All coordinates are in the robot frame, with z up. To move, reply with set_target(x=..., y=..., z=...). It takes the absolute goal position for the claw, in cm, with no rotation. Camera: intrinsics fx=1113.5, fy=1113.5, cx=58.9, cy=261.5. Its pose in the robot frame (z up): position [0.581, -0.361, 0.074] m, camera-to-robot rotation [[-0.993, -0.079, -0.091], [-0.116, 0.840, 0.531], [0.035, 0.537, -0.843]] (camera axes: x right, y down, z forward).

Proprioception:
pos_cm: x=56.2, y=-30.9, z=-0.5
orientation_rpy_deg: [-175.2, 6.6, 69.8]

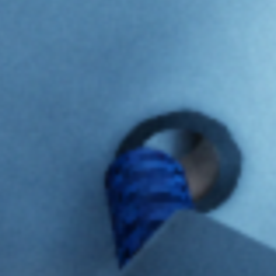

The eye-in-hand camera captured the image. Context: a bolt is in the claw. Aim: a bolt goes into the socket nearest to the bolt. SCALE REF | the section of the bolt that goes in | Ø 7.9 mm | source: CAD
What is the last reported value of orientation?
[-175.2, 6.6, 69.8]
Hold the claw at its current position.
set_target(x=56.2, y=-30.9, z=-0.5)
